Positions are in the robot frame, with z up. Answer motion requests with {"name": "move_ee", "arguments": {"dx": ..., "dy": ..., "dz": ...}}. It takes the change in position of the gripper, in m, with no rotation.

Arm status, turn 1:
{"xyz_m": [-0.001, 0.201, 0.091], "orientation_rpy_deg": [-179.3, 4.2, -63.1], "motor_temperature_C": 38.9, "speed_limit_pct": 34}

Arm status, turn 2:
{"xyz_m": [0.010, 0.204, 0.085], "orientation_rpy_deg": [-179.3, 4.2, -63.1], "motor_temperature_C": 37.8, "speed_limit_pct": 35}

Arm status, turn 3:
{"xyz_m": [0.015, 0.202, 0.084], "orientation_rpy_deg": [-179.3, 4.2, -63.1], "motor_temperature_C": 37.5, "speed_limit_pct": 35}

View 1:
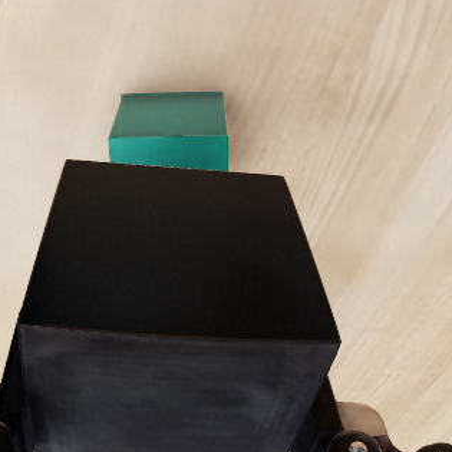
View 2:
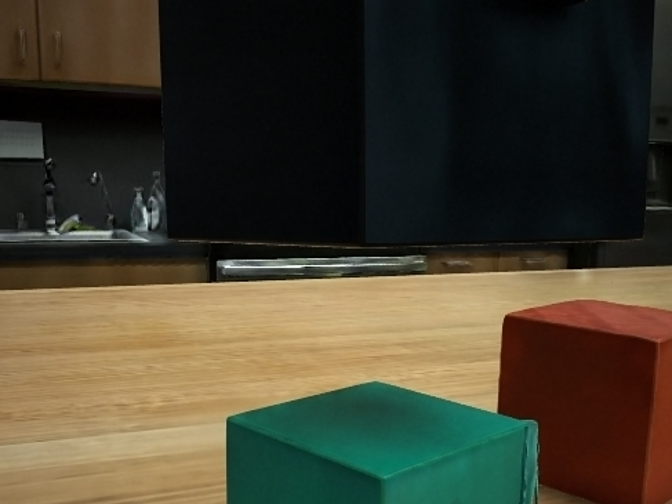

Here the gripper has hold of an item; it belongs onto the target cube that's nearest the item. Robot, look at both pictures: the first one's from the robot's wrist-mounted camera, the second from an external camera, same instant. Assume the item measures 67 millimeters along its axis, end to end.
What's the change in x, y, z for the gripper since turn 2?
[0.005, -0.002, -0.001]
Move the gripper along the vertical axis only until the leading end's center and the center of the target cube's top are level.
{"name": "move_ee", "arguments": {"dx": 0.000, "dy": 0.000, "dz": -0.035}}
